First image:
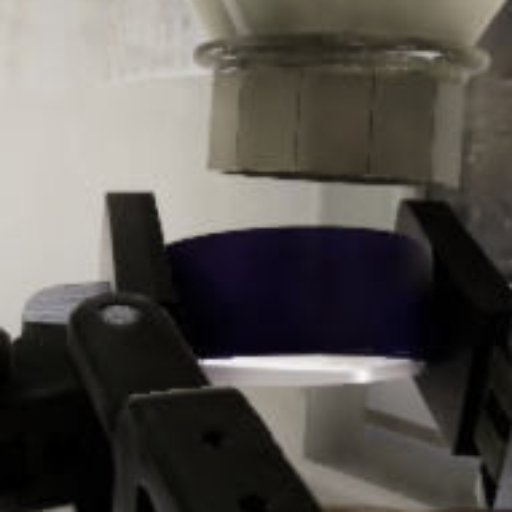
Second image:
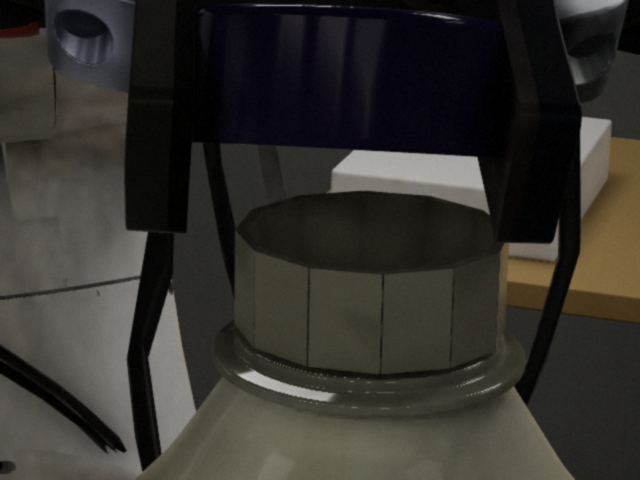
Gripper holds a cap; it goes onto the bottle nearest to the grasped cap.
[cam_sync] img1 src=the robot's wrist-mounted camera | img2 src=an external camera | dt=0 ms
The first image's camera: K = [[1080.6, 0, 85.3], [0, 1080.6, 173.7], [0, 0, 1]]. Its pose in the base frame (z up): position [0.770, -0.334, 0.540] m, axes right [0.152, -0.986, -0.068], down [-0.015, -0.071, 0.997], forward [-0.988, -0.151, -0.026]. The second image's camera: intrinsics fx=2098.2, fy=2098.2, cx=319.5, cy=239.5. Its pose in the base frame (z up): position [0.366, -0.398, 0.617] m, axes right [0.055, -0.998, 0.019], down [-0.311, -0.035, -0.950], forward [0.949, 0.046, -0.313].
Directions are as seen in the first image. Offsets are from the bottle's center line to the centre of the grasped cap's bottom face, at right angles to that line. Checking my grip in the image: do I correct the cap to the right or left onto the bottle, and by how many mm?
Right, 6 mm
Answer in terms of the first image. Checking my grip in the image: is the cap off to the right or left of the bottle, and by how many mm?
Left, 6 mm
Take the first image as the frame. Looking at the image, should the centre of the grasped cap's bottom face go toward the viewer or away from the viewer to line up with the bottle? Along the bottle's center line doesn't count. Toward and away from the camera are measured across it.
toward
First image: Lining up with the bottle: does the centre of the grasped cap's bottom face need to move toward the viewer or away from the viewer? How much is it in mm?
toward, 3 mm
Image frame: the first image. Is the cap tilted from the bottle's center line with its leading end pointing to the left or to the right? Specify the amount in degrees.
left, 5.7 deg
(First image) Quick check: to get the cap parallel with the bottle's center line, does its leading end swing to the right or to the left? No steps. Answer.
right
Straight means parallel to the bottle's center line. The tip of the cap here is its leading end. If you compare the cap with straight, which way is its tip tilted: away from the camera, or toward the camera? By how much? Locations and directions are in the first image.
Away from the camera, 14.3 degrees
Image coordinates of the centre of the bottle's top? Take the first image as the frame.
(330, 178)
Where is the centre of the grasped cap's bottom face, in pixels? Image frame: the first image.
(285, 255)
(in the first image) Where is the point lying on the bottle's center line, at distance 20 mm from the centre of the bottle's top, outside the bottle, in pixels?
(321, 318)
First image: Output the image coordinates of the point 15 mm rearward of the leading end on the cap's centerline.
(288, 358)
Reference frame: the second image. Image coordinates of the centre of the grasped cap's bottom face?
(339, 151)
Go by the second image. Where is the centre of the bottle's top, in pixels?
(373, 229)
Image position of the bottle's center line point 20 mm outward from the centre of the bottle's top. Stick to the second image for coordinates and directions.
(377, 78)
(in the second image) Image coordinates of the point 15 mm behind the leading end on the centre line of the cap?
(344, 31)
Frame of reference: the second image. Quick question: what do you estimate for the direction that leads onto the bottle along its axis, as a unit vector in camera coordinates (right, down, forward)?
[-0.02, 0.95, 0.31]
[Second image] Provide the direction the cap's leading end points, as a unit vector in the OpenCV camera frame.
[-0.04, 1.00, 0.05]
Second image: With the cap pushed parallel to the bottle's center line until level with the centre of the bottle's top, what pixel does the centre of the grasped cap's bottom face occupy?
(337, 238)
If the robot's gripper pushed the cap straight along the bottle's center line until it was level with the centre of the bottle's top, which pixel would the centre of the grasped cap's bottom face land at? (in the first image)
(290, 177)
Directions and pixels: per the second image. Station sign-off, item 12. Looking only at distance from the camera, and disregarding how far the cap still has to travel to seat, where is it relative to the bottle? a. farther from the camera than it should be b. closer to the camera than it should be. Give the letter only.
b
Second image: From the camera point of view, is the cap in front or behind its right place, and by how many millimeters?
In front, 4 mm
